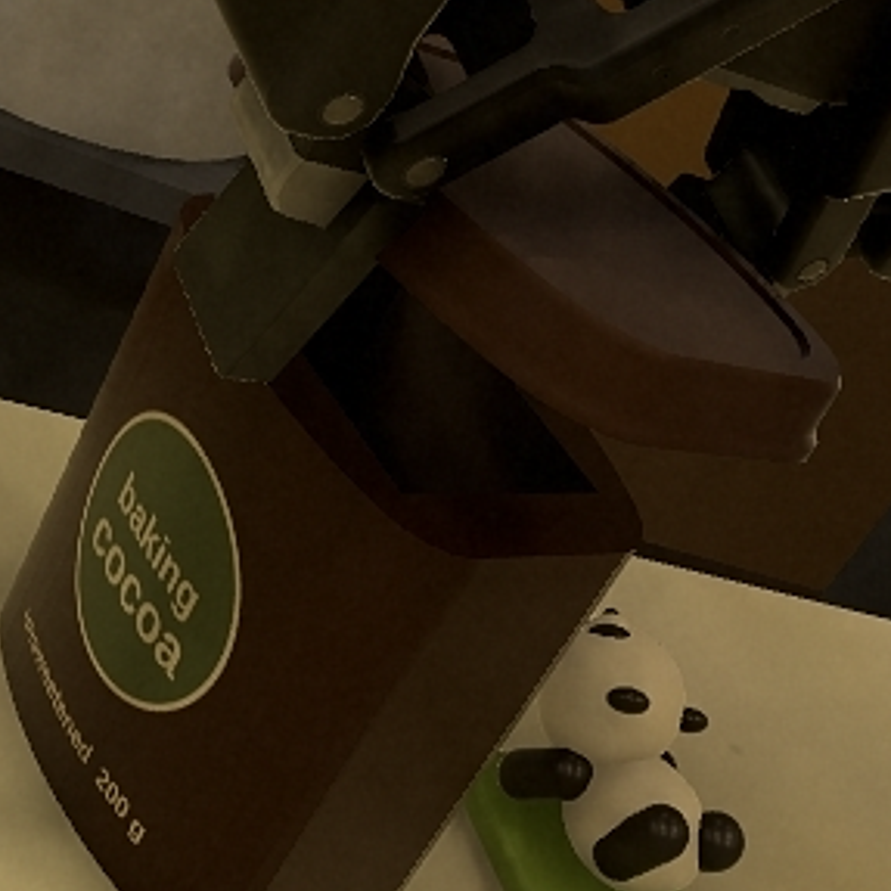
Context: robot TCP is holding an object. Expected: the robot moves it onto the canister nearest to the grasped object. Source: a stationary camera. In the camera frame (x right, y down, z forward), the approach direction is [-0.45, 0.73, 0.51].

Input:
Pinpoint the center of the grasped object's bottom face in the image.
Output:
[510, 251]
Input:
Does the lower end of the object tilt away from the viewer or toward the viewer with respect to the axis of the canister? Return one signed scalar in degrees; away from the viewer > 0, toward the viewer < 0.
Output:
-6
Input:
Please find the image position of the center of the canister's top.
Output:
[408, 365]
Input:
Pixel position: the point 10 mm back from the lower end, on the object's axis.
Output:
[544, 192]
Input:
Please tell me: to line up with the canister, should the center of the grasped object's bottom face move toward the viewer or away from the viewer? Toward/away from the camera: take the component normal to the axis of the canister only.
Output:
away
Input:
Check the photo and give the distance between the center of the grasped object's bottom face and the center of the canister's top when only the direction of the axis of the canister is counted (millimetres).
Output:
37.1 mm
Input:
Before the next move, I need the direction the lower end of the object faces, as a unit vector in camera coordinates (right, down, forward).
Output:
[-0.47, 0.78, 0.42]
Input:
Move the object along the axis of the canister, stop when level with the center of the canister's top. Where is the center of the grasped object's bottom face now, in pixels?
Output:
[400, 445]
